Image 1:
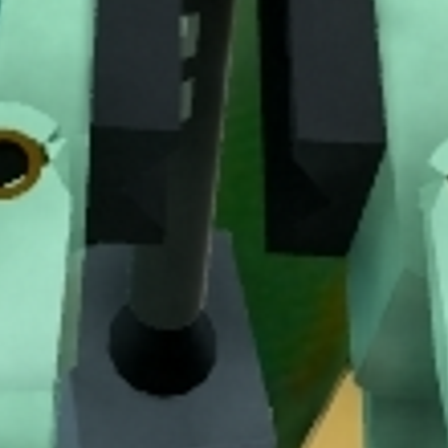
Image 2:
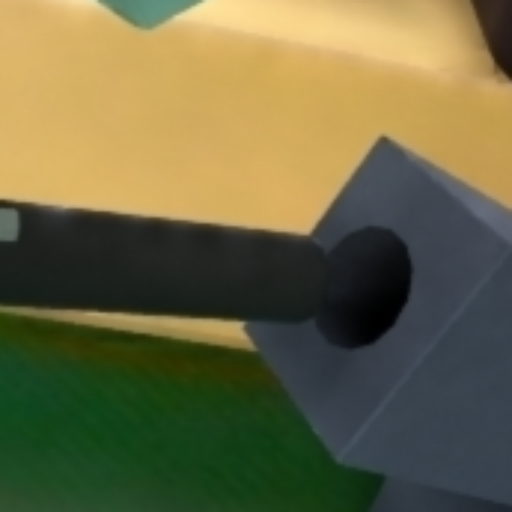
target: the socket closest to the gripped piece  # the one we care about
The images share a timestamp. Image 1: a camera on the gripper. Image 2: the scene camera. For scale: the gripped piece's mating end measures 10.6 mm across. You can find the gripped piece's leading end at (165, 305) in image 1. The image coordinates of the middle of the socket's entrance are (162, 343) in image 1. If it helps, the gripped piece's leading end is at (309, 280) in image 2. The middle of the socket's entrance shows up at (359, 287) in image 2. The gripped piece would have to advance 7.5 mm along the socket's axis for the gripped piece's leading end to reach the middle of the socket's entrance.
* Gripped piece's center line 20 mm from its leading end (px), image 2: (152, 266)
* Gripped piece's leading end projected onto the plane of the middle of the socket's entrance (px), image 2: (351, 297)
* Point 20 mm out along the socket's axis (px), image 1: (172, 269)
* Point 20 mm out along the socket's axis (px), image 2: (239, 236)
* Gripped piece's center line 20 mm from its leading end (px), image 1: (175, 192)
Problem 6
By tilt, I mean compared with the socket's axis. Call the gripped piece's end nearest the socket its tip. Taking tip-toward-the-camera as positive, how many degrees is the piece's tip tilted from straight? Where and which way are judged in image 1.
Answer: 16 degrees
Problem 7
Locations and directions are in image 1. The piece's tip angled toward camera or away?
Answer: toward
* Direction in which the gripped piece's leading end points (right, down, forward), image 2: [0.89, 0.05, 0.46]
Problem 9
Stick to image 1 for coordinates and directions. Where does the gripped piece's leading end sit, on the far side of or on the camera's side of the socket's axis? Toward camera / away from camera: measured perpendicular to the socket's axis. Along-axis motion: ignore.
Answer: Far side
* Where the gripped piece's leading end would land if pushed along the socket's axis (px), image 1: (161, 331)
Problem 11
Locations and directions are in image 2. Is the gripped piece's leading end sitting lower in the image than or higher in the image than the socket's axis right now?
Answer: Lower
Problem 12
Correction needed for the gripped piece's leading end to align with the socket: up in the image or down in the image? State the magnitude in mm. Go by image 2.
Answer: 1.5 mm up
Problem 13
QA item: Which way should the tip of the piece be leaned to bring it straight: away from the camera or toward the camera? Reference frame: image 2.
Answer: The tip should be leaned 9° away from the camera.
